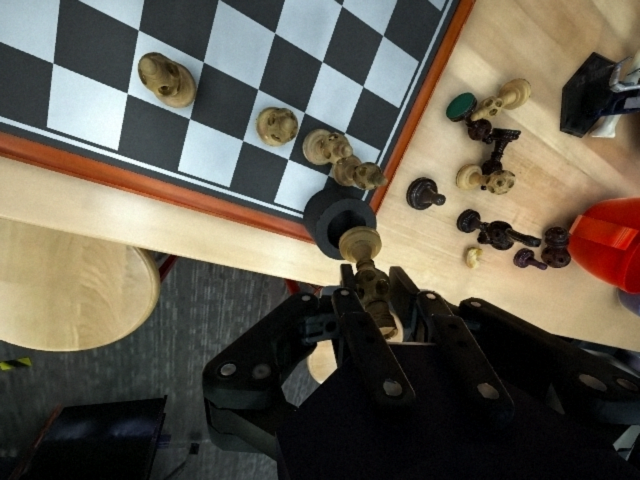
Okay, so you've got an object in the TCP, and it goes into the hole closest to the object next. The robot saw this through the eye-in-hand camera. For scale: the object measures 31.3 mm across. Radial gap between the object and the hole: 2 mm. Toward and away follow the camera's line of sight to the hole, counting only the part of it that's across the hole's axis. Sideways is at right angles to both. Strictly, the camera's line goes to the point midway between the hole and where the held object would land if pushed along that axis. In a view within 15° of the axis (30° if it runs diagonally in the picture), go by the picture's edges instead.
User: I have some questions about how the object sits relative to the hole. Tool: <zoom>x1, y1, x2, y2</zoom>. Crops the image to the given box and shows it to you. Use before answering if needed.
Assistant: <zoom>280, 190, 450, 360</zoom>
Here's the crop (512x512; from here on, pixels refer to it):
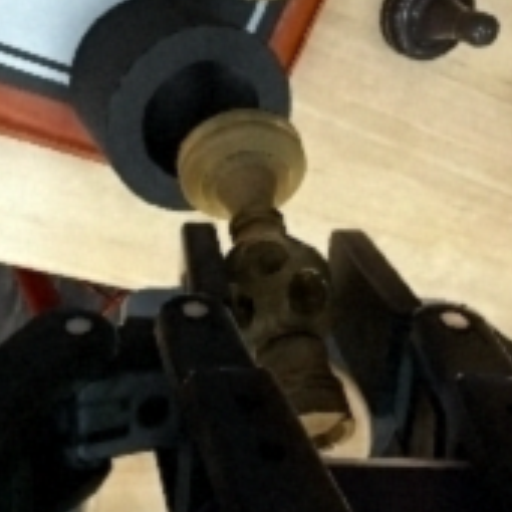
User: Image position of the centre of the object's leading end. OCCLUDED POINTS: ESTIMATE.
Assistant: [238, 153]
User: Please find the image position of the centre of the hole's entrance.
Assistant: [202, 122]
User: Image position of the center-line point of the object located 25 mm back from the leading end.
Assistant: [258, 227]
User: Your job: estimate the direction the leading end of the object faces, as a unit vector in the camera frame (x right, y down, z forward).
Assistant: [-0.07, -0.66, 0.75]
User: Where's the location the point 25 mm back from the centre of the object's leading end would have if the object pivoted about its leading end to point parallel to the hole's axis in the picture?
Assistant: [285, 195]
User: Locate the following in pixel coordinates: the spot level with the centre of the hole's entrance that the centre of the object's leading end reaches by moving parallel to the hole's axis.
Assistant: [200, 120]
